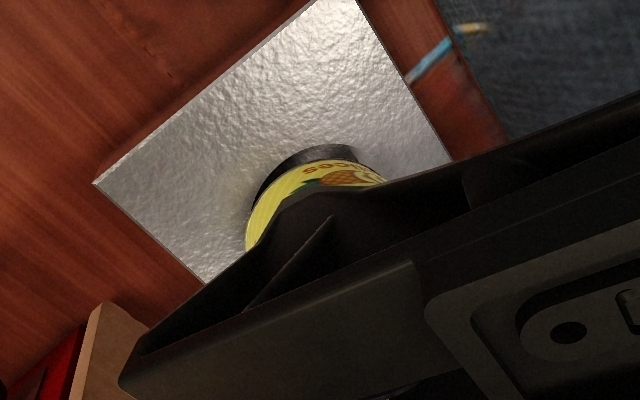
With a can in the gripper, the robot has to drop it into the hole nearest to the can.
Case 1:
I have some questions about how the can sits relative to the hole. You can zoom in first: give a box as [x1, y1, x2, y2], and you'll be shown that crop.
[170, 90, 470, 390]
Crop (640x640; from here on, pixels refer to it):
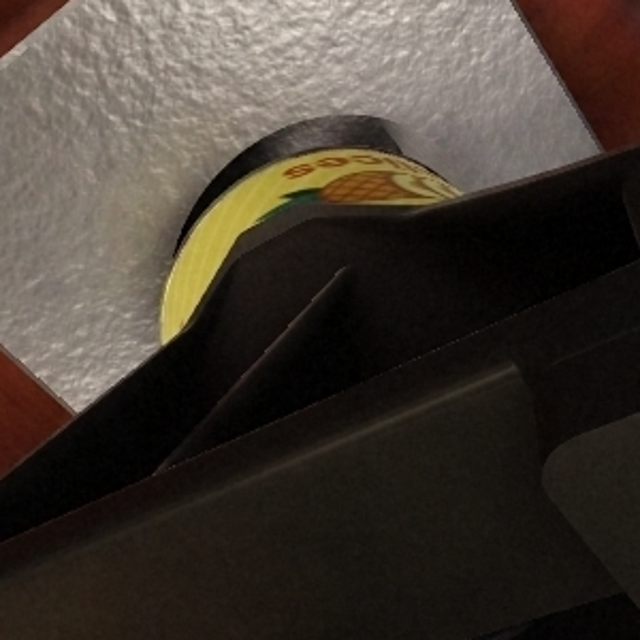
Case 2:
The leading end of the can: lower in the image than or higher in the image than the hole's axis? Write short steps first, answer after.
Leading end at (333,313), hole at (337,281)
Gap along the axis ≈ 8.2 mm
Pushed straight in, it lands at (318,298)
Its miss has a component of 15.0 px down in the image
Scale that way ≈ 4.83 px/mm
Offset = 15.0 / 4.83 = 3.1 mm
Answer: lower
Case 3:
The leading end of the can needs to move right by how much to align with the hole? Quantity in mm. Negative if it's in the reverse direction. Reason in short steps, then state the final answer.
Leading end at (333,313), hole at (337,281)
Gap along the axis ≈ 8.2 mm
Pushed straight in, it lands at (318,298)
Its miss has a component of 19.5 px left
Scale that way ≈ 4.89 px/mm
Offset = 19.5 / 4.89 = 4.0 mm
Answer: 4.0
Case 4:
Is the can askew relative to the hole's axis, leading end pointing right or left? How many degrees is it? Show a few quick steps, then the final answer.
Leading end at (333,313)
10 mm back along its center line: (349,336)
If it were straight, that would be at (352,334)
The difference has a component of 3.1 px left
At about 5.34 px/mm, that's 3.1 / 5.34 = 0.6 mm
Its tail end leans asin(0.6 / 10) = 3° that way, so its leading end points right
Answer: right, 3°
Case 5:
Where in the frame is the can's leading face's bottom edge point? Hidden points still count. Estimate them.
(331,464)
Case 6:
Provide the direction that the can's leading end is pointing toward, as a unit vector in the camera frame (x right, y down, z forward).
[-0.28, -0.32, 0.91]
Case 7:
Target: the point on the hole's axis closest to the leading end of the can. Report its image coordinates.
(353,295)
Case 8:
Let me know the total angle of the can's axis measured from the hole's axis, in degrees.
4°
